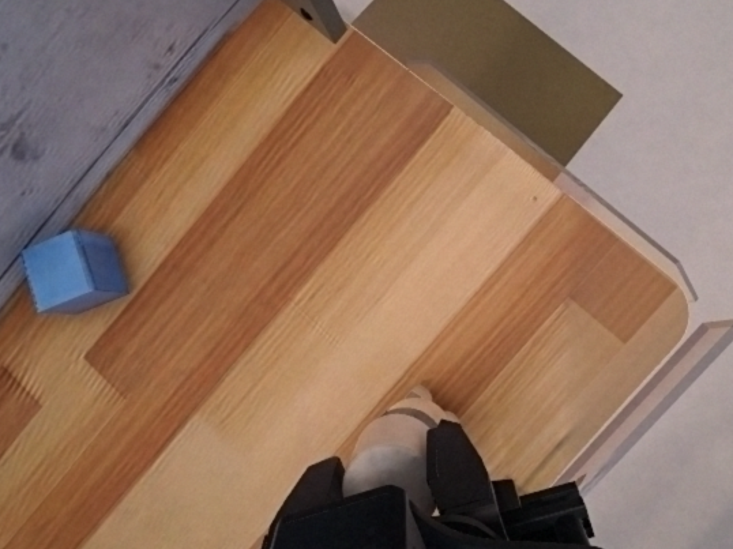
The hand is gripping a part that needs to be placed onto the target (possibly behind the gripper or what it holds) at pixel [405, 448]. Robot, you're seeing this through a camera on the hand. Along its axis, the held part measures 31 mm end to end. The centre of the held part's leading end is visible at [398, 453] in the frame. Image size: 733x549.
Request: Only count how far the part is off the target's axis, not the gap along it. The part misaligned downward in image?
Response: Yes
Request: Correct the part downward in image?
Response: No
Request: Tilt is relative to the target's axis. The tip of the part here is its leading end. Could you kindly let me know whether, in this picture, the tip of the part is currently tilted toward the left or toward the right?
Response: The tip is tilted toward the left.
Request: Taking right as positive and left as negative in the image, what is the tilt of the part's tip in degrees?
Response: -4°
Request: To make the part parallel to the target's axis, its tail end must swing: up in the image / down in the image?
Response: up
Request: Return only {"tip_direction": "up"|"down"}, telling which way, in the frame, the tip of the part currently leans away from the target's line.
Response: {"tip_direction": "up"}
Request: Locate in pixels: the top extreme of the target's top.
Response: [405, 406]
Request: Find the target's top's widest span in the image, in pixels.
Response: 84
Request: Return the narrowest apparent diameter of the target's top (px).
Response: 80
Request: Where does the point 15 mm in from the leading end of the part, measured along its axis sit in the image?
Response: [394, 470]
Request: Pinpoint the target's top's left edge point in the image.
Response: [365, 446]
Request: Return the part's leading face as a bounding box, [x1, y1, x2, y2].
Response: [356, 412, 440, 494]
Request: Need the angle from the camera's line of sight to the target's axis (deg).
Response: 13
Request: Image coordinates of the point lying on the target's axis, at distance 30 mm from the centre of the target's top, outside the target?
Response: [392, 466]
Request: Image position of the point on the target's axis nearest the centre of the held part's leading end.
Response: [403, 451]
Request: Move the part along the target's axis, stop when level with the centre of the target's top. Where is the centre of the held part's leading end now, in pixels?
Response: [400, 450]
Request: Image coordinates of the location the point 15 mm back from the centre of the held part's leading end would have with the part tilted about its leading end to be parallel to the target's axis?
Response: [391, 463]
